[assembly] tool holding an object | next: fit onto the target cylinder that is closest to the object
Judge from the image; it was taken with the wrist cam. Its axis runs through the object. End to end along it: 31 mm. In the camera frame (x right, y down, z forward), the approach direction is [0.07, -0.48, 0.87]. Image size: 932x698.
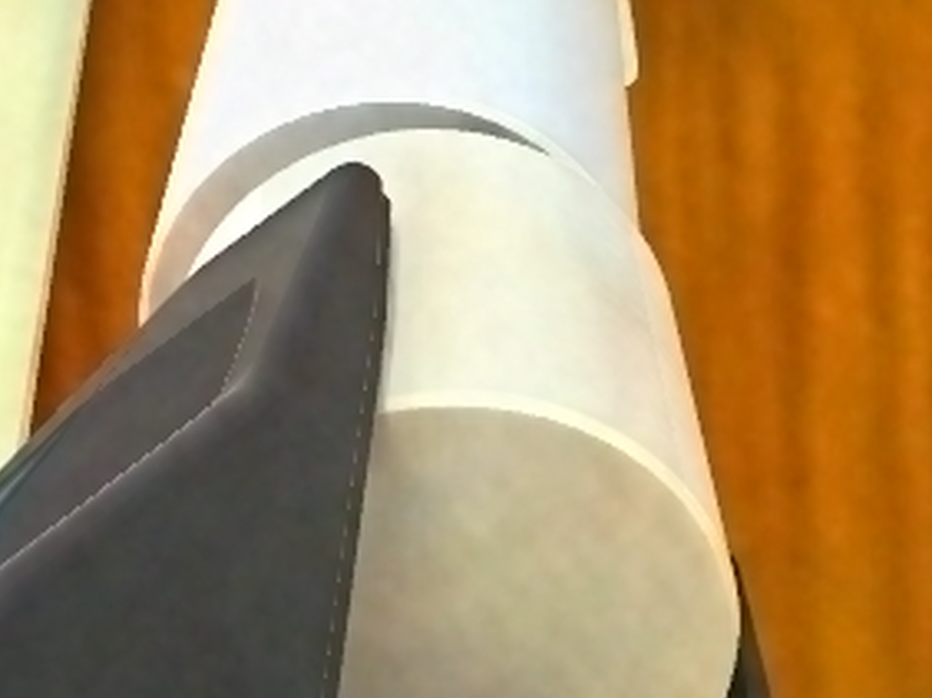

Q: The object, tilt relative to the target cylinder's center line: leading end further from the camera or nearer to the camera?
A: Nearer

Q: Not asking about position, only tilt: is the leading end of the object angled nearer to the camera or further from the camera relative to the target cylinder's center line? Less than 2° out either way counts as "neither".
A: Nearer

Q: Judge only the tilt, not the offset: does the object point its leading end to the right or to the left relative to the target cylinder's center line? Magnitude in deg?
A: 4.0° left
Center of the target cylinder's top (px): (391, 333)
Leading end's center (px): (421, 353)
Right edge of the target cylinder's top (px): (647, 347)
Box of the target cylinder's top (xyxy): [140, 99, 646, 553]
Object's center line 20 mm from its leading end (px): (438, 539)
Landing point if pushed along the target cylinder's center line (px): (422, 331)
